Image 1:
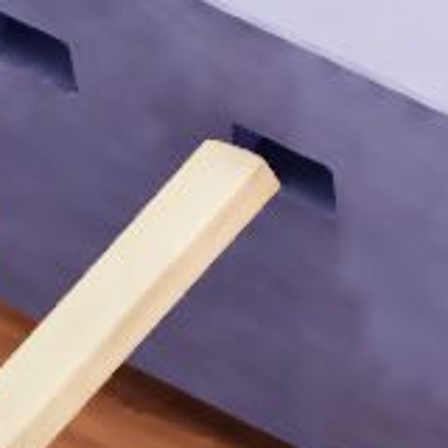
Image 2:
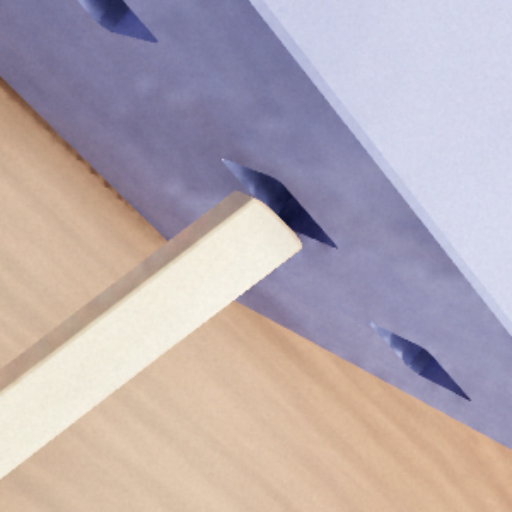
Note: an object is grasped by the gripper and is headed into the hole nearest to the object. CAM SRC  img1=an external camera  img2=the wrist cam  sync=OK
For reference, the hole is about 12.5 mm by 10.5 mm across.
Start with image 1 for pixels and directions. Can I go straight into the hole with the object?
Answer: No. Swing the object's tail end 6 degrees right and 11 degrees to the near side, pivoting on its leading end. Roll it 14 degrees clockwise, as seen from its tail end. Move the object 4 mm right and 3 mm to the far side. Then slide it straight in.
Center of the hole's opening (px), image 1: [284, 171]
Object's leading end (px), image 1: [250, 157]
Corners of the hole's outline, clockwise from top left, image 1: [229, 120], [332, 168], [338, 222], [237, 174]
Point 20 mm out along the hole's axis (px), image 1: [183, 315]
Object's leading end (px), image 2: [276, 213]
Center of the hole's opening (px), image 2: [279, 203]
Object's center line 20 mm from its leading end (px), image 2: [122, 334]
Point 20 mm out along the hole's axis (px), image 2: [162, 350]
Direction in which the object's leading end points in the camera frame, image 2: [0.79, -0.62, 0.06]
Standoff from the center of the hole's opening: 2 mm
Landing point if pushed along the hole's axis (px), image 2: [288, 197]
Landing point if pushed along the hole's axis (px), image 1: [260, 142]
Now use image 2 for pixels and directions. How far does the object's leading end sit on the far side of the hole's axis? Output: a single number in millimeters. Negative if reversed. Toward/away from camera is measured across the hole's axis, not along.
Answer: -5
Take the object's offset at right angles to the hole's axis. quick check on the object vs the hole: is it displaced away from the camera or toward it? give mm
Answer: toward the camera, 5 mm
